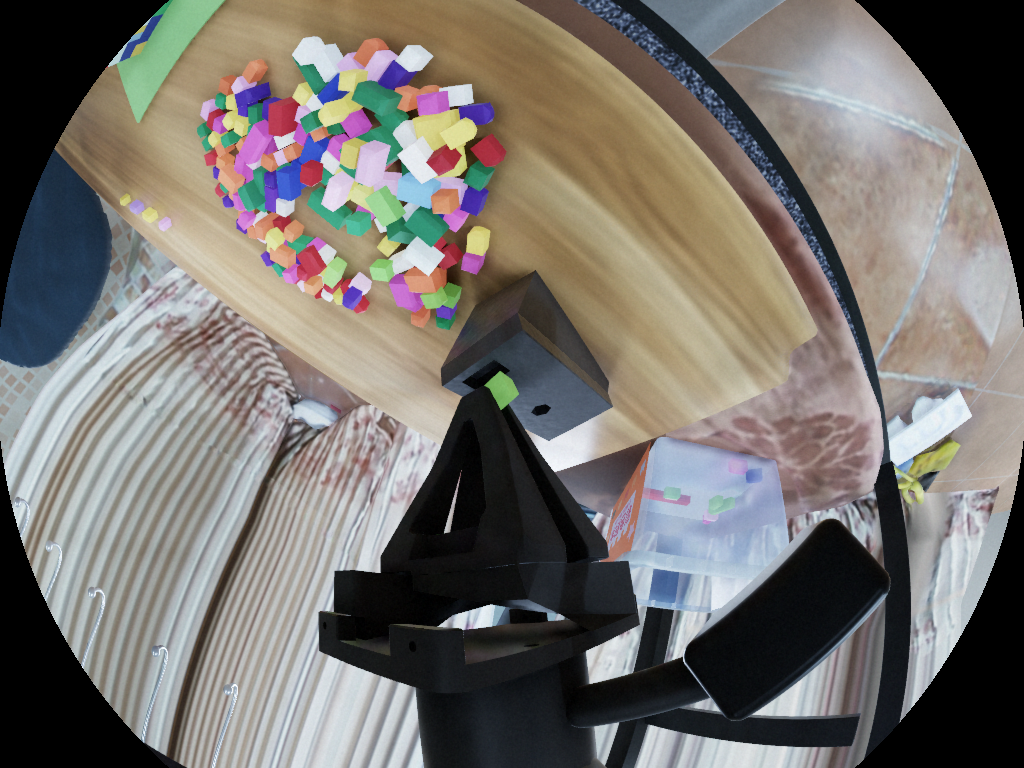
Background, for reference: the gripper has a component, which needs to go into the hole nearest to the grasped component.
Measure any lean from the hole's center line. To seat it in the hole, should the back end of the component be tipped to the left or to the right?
left
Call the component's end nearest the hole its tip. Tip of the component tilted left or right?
Left
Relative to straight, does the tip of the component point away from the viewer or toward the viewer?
away
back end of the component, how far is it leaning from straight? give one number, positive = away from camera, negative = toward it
-10°
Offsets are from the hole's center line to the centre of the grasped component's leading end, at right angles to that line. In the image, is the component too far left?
No
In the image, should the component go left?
Yes
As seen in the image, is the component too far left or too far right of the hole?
Too far right
